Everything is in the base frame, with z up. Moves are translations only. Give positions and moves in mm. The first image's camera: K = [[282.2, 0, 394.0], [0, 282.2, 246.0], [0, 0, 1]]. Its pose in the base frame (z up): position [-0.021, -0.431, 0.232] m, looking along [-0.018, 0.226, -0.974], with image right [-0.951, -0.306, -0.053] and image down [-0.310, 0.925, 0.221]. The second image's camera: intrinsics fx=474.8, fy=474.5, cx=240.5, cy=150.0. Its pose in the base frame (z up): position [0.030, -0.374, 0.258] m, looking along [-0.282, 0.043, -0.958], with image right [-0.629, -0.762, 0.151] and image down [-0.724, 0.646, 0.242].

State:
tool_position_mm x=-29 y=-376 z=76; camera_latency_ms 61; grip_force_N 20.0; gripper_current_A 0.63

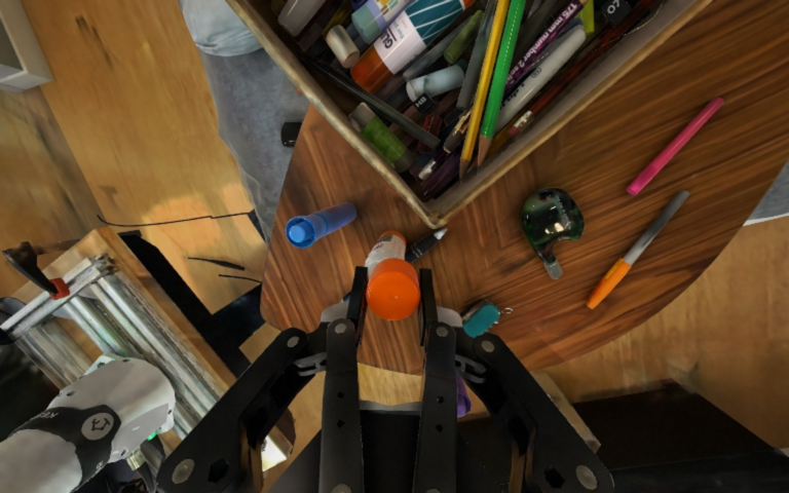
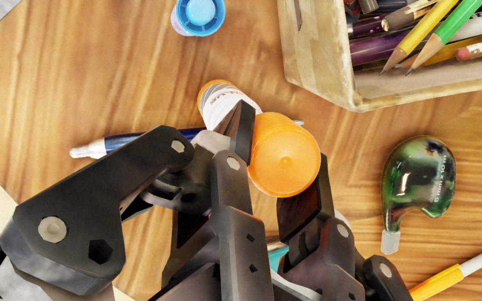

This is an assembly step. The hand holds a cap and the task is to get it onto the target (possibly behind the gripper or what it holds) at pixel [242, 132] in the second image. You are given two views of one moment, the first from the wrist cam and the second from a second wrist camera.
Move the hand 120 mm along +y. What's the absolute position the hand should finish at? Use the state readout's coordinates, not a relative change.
x=-29 y=-256 z=76
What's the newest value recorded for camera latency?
61 ms
